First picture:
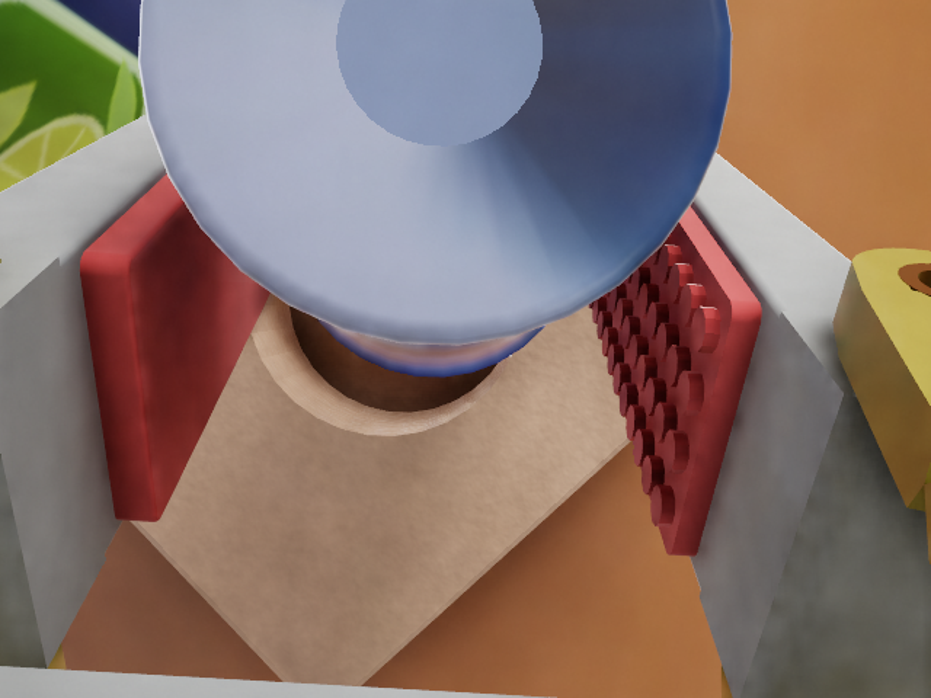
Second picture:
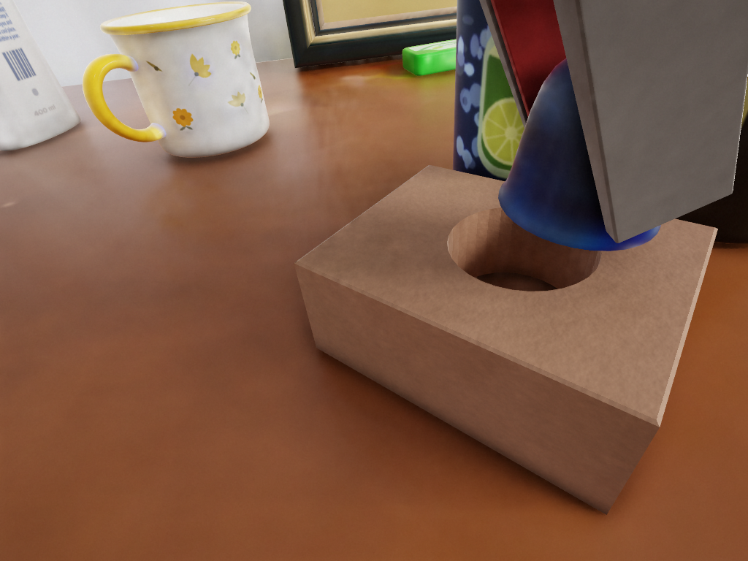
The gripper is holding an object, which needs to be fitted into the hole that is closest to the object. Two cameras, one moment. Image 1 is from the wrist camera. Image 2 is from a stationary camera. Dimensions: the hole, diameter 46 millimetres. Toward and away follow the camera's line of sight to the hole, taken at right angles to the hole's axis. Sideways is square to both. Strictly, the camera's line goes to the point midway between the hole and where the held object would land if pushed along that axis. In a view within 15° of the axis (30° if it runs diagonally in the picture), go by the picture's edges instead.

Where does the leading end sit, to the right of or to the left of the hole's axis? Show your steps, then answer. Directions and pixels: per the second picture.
Leading end at (575, 203), hole at (520, 243)
Gap along the axis ≈ 17.6 mm
Pushed straight in, it lands at (563, 255)
Its miss has a component of 44.3 px to the right
Scale that way ≈ 3.45 px/mm
Offset = 44.3 / 3.45 = 12.8 mm
So: Right

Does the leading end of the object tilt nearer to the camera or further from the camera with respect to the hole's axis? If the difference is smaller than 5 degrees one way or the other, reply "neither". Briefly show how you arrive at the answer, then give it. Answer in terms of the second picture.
If it were straight, the object would be seen about 62° from end-on
It's seen about 61° from end-on
Its back end leans 62 - 61 = 1° nearer to the camera, so its leading end points further from the camera
So: neither

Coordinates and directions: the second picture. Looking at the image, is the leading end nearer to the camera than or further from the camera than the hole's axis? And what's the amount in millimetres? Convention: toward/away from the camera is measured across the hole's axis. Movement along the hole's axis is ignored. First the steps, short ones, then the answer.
Leading end at (575, 203), hole at (520, 243)
Gap along the axis ≈ 17.6 mm
Pushed straight in, it lands at (563, 255)
Its miss has a component of 5.6 px nearer to the camera
Scale that way ≈ 1.85 px/mm
Offset = 5.6 / 1.85 = 3.0 mm
So: Nearer, 3.0 mm

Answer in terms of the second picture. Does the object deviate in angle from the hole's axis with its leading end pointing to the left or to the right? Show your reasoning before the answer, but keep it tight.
Leading end at (575, 203)
10 mm back along its center line: (587, 170)
If it were straight, that would be at (583, 169)
The difference has a component of 4.0 px to the right
At about 4.23 px/mm, that's 4.0 / 4.23 = 0.9 mm
Its back end leans asin(0.9 / 10) = 5° that way, so its leading end points to the left
So: Left
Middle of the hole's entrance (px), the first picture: (384, 297)
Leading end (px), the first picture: (434, 231)
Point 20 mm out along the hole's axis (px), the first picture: (367, 296)
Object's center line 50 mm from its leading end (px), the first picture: (437, 141)
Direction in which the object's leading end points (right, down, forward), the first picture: [-0.04, 0.01, 1.00]
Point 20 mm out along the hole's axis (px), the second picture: (529, 186)
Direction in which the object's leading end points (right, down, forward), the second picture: [0.01, 0.74, 0.68]
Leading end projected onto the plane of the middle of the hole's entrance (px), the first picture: (441, 240)

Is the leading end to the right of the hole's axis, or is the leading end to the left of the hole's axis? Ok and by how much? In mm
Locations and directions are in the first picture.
Right, 9.4 mm

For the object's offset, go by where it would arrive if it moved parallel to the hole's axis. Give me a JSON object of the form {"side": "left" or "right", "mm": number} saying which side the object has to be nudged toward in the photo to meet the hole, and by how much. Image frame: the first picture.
{"side": "left", "mm": 9.4}

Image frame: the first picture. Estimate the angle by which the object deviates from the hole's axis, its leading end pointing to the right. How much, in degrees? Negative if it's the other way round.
-4

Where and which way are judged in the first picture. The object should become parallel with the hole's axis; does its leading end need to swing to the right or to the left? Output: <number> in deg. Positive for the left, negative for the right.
-4
